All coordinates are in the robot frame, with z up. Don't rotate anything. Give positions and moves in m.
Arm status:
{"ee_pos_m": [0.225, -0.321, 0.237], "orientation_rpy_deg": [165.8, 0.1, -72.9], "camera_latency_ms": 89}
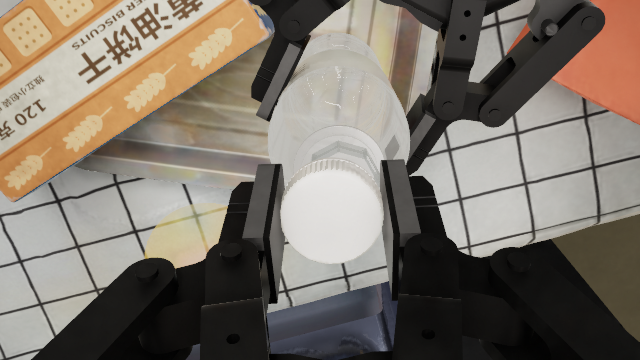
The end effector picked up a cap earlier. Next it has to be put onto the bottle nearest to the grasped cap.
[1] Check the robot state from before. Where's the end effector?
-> [0.225, -0.321, 0.237]
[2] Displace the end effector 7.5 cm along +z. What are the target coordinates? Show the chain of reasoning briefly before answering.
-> Now at [0.225, -0.321, 0.237]
Move by [0.000, 0.000, 0.075]
x: 0.225 + 0.000 = 0.225
y: -0.321 + 0.000 = -0.321
z: 0.237 + 0.075 = 0.312
Answer: [0.225, -0.321, 0.312]
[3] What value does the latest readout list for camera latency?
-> 89 ms
